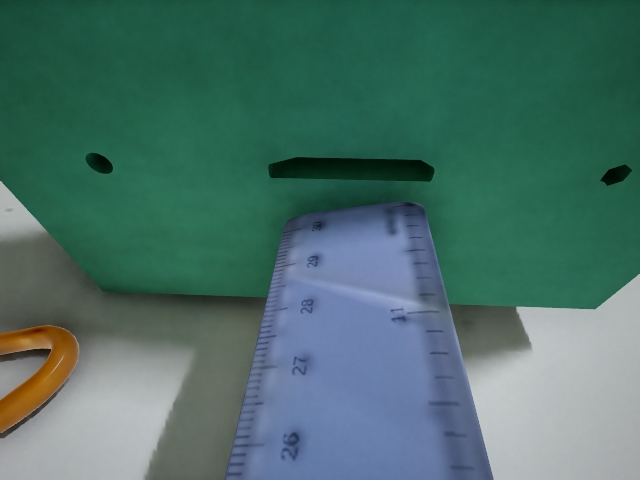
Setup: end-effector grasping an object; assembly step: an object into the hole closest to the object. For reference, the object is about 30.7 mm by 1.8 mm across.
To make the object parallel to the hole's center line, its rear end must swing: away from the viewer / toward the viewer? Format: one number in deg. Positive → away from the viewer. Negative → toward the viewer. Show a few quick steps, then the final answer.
If it were straight, the object would be seen about 43° from end-on
It's seen about 38° from end-on
Its rear end leans 43 - 38 = 5° toward the viewer, so its leading end points away from the viewer
Final answer: 5
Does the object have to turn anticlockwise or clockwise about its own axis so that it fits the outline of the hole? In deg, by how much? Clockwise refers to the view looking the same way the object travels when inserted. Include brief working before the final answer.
Across its leading end, its midline runs from (286, 218) to (417, 198)
Matched to the hole, that would run from (283, 206) to (416, 212)
So it's rolled about 14° anticlockwise
Final answer: clockwise, 14°
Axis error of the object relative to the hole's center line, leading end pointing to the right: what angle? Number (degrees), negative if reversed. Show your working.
Leading end at (349, 209)
30 mm back along its center line: (347, 329)
If it were straight, that would be at (351, 335)
The difference has a component of 4.3 px to the left
At about 6.34 px/mm, that's 4.3 / 6.34 = 0.7 mm
Its rear end leans asin(0.7 / 30) = 1° that way, so its leading end points to the right
Final answer: 1
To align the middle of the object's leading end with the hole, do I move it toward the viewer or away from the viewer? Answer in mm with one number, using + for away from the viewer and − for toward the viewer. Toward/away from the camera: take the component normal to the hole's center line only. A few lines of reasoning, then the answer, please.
Leading end at (349, 209), hole at (350, 169)
Gap along the axis ≈ 2.1 mm
Pushed straight in, it lands at (348, 202)
Its miss has a component of 33.4 px away from the viewer
Scale that way ≈ 3.65 px/mm
Offset = 33.4 / 3.65 = 9.2 mm
Final answer: -9.2
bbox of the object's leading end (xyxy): [287, 197, 417, 220]
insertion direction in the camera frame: [0.05, -0.74, 0.67]
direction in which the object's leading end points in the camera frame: [0.07, -0.69, 0.72]
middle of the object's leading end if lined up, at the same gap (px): (350, 175)
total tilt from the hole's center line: 4°
